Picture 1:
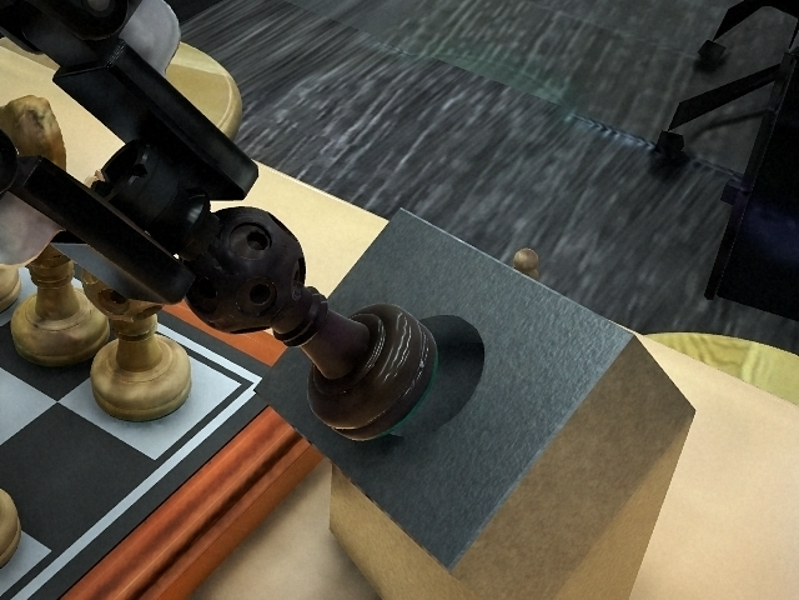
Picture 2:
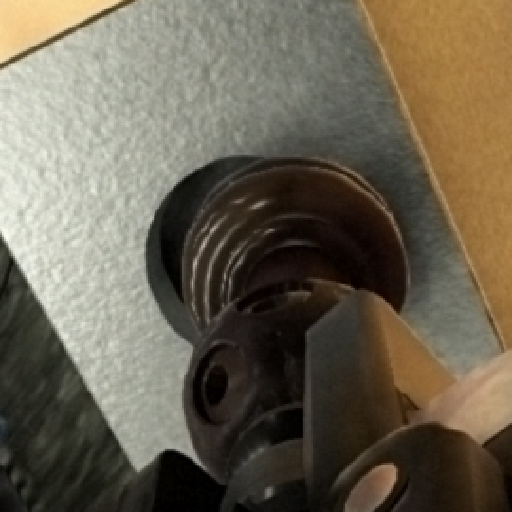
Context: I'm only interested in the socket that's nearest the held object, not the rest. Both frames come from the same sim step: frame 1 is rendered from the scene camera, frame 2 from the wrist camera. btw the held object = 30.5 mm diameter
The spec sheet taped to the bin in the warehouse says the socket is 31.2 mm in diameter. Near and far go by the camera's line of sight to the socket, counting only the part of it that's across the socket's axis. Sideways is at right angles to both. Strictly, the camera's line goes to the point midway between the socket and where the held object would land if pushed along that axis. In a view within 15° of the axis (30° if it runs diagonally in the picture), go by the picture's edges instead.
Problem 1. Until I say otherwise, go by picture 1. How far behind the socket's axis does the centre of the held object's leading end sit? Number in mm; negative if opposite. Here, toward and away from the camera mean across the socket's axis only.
0.4
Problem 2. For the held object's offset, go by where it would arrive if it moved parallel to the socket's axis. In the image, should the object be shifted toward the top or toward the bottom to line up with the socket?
Toward the top
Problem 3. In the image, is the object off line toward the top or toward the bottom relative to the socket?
Toward the bottom
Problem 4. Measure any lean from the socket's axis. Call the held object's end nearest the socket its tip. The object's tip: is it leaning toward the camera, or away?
toward
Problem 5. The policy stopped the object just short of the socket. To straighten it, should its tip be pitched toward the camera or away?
Its tip should be pitched away from the camera.
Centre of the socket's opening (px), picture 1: x=424, y=374
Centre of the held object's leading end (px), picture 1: x=387, y=382
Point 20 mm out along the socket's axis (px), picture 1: x=375, y=331
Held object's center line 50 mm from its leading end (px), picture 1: x=225, y=257
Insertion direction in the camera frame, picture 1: [0.54, 0.51, 0.67]
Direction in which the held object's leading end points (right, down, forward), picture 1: [0.63, 0.54, 0.56]
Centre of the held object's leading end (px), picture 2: x=293, y=260
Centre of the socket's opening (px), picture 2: x=251, y=265
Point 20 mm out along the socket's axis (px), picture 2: x=237, y=298
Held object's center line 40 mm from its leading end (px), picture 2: x=302, y=379
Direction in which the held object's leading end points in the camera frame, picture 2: [-0.08, -0.51, 0.86]
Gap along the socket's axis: 6.9 mm
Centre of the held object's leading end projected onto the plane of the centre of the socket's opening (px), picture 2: x=296, y=250
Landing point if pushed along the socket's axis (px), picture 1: x=403, y=396
